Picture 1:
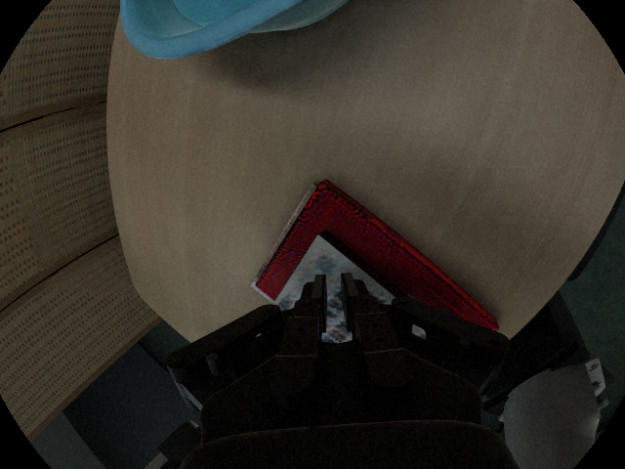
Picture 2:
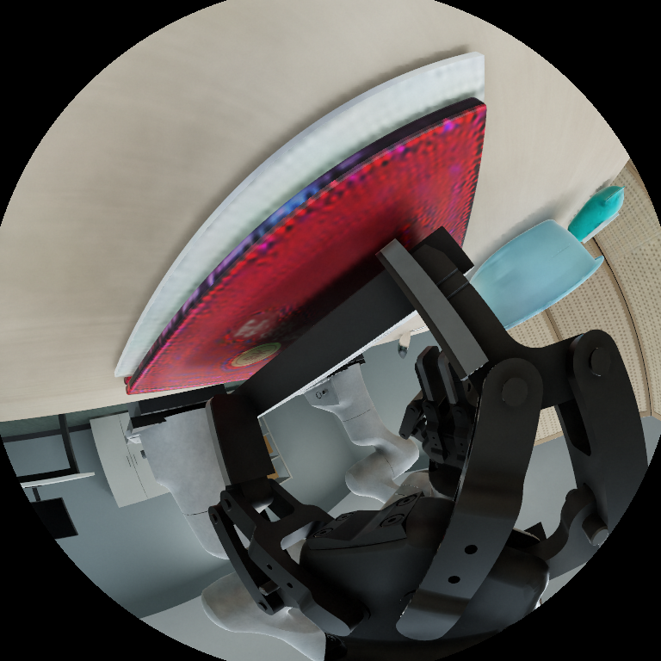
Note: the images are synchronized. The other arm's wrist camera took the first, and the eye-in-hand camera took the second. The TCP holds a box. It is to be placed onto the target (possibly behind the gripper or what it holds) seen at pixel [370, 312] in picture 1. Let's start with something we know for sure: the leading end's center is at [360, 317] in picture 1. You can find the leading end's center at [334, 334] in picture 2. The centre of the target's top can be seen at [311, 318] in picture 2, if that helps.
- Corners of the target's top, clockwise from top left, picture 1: [317, 177], [500, 329], [396, 384], [254, 286]
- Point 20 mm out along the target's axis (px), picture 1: [365, 326]
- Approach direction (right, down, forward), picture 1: [0.39, -0.43, 0.82]
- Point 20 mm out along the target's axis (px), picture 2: [324, 347]
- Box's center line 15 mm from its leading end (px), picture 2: [348, 355]
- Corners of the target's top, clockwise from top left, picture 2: [125, 396], [489, 102], [461, 262], [267, 376]
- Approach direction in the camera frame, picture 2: [-0.42, -0.87, 0.24]
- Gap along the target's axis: 16 mm
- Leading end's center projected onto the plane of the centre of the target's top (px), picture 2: [323, 311]
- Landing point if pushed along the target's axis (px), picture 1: [364, 306]
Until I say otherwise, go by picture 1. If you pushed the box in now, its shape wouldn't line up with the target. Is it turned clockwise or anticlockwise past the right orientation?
It's turned anticlockwise past it.
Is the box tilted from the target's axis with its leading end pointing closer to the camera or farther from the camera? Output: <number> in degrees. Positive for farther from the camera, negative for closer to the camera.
+9
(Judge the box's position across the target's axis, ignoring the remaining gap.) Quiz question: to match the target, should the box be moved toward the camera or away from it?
Away from it
